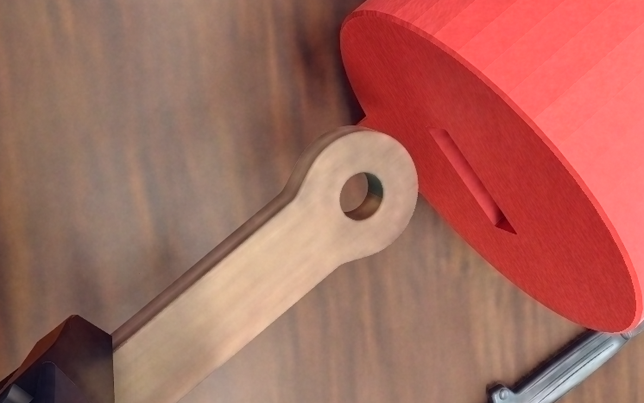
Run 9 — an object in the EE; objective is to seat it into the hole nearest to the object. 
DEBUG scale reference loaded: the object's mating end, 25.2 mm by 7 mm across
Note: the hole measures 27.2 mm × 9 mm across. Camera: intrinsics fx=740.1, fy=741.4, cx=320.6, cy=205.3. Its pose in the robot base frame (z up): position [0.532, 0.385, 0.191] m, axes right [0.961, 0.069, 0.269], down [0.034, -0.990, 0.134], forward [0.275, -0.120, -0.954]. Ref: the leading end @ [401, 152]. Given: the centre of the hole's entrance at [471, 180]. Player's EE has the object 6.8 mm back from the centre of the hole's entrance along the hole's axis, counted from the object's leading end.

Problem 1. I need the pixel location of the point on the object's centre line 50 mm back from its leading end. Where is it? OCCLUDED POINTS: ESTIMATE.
[204, 318]

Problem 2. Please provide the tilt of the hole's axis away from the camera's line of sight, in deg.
73°

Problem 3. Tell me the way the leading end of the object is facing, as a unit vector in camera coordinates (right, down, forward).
[0.76, -0.63, 0.18]

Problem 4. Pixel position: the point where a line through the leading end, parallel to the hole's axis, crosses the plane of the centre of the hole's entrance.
[427, 130]

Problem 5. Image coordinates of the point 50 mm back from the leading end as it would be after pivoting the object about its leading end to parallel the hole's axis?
[207, 319]

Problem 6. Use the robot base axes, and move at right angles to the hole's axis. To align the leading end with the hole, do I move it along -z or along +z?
+z

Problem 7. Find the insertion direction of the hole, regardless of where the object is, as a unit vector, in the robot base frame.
[0.74, 0.68, 0.00]

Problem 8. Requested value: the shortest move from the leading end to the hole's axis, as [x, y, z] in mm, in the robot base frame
[8.5, -9.3, 4.3]

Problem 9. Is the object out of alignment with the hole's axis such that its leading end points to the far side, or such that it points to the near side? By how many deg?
far side, 3°

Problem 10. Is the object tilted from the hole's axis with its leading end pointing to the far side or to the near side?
far side

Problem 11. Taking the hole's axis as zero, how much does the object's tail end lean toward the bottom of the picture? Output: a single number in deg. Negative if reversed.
-1

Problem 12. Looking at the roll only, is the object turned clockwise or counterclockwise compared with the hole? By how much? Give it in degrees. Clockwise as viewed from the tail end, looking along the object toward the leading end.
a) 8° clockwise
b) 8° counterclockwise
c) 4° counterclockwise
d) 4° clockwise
a
